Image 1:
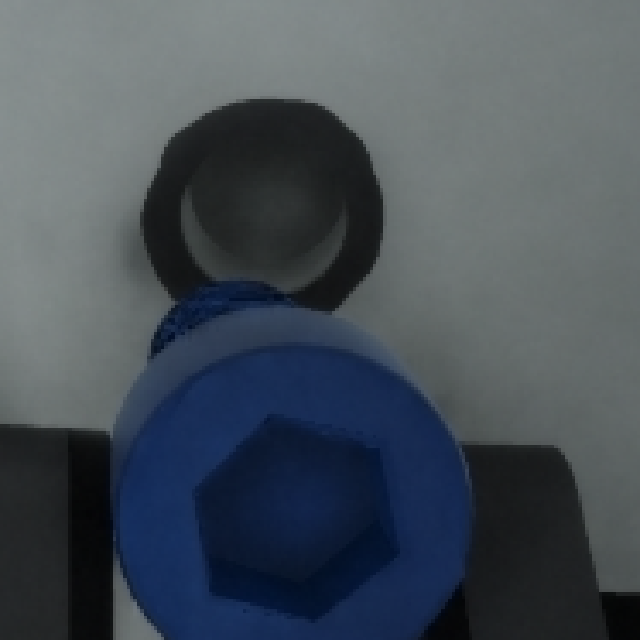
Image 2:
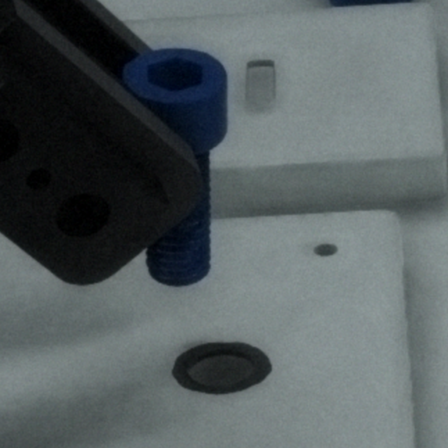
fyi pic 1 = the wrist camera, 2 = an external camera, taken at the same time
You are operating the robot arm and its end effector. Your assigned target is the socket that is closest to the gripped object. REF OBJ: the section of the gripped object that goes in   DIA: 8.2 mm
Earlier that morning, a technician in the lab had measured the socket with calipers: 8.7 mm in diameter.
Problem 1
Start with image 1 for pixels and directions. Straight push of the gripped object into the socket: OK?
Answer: No. Tilt the gripped object's rear end 5° left and 3° toward the bottom of the picture, pivoting on its leading end. Move the gripped object 0.9 mm right and 4.3 mm toward the top of the picture. Then guide it straight in.
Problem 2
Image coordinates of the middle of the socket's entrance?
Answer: [263, 217]
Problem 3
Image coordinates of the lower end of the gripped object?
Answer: [234, 362]
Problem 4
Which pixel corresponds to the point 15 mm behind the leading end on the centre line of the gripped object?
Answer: [256, 433]
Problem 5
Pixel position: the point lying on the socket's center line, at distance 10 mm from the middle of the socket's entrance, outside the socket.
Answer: [259, 252]
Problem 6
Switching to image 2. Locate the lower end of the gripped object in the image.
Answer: [178, 267]
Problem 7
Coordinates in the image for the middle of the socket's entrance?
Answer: [221, 367]
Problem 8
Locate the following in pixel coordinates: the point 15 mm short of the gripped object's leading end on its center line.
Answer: [176, 167]
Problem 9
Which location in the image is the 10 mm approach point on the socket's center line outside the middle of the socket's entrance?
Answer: [215, 301]
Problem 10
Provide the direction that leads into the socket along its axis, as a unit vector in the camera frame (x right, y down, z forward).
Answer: [0.07, 0.80, 0.60]
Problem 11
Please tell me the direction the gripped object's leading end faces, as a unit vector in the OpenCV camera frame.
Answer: [0.00, 0.75, 0.66]
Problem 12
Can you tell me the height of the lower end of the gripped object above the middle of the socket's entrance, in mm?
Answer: 15.3
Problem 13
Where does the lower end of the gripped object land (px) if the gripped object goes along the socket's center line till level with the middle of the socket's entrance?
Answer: [187, 370]
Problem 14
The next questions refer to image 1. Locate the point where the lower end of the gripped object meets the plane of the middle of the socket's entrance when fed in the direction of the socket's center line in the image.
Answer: [243, 296]
